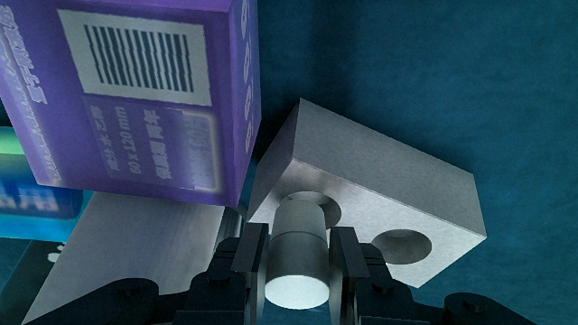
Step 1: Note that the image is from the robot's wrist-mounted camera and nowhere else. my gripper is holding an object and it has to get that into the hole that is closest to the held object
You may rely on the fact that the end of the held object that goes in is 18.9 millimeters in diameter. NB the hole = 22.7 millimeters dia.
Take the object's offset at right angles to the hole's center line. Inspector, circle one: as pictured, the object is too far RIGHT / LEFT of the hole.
Left
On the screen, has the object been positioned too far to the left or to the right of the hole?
It has been positioned too far to the left.
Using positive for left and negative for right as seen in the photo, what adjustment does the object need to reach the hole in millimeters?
-3.4 mm
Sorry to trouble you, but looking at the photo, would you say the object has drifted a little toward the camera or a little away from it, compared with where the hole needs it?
toward
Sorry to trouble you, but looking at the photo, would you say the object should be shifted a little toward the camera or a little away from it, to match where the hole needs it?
away
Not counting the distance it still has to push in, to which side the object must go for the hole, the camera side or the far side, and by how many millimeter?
To the far side, 5.1 mm.
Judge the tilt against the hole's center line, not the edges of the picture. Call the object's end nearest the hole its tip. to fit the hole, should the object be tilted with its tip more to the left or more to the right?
right
